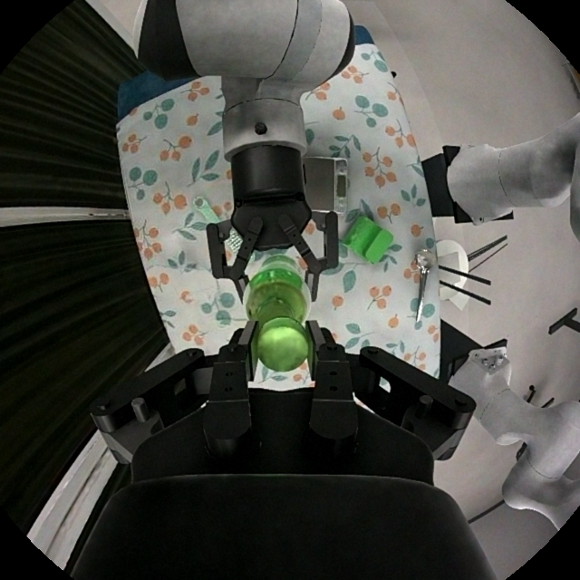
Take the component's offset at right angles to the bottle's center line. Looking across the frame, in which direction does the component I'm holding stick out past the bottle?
To the right.
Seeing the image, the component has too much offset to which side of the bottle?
The right
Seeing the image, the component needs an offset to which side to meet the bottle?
The left
